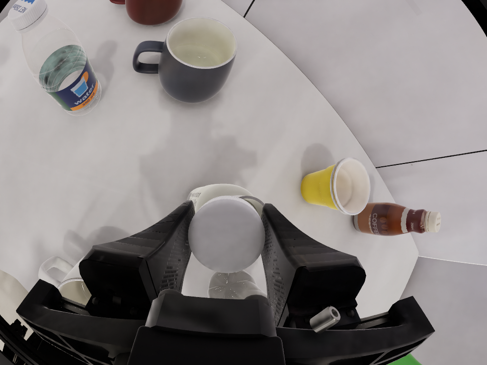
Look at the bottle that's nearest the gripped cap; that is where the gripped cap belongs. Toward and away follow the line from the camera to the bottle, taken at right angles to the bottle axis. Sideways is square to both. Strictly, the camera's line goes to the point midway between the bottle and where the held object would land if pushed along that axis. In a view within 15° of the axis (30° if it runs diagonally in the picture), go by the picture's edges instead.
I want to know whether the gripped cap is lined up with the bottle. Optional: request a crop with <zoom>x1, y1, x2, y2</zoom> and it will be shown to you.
<zoom>120, 150, 300, 330</zoom>
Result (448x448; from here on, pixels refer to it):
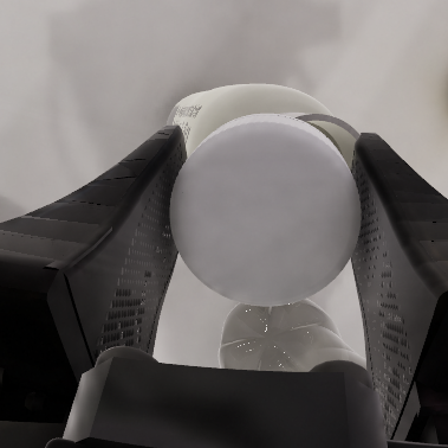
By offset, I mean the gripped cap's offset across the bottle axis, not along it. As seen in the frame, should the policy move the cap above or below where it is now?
Above
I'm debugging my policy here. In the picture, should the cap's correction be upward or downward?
Upward
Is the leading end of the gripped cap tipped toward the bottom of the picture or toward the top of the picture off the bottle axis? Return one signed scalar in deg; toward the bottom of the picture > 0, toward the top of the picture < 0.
-11.2
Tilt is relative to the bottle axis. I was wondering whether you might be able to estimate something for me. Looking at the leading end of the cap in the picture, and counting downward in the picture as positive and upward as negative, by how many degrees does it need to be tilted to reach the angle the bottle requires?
+11.2°
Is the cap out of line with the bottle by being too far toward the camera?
Yes
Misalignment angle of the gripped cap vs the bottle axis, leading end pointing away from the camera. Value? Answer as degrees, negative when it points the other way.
14.8
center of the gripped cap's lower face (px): (267, 199)
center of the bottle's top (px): (315, 180)
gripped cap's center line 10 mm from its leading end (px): (265, 210)
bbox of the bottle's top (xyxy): [251, 113, 374, 245]
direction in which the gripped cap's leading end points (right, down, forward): [-0.05, -0.01, 1.00]
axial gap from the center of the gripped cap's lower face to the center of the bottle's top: 9 mm
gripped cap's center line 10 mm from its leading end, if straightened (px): (280, 206)
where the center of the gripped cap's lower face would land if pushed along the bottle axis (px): (257, 193)
